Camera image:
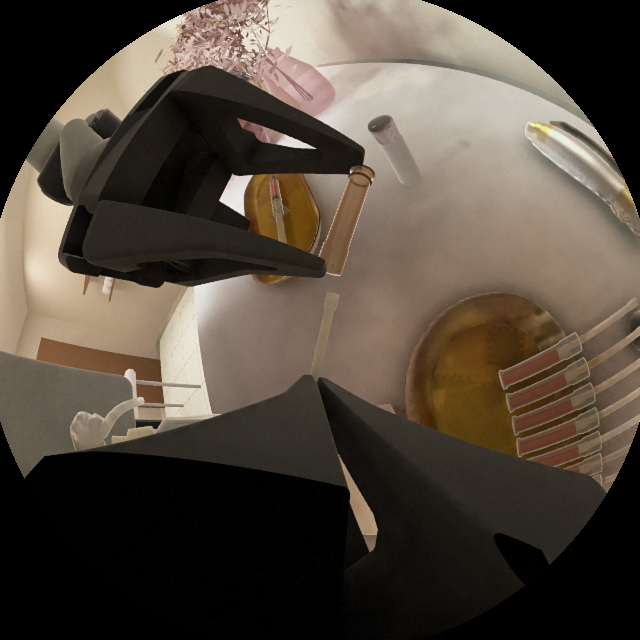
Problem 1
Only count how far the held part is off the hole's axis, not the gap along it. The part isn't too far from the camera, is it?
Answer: No, it isn't.
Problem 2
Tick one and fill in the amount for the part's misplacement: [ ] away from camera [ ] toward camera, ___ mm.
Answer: Toward camera, 3 mm
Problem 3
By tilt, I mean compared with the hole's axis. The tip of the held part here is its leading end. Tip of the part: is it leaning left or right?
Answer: Left.
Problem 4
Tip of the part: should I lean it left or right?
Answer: Right.
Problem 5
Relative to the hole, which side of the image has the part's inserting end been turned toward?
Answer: Left
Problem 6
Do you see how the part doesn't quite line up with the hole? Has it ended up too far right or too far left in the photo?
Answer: It's ended up too far right.
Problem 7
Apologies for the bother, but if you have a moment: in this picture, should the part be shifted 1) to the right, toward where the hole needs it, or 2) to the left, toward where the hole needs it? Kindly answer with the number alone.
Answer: 2
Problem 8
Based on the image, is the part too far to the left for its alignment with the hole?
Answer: No
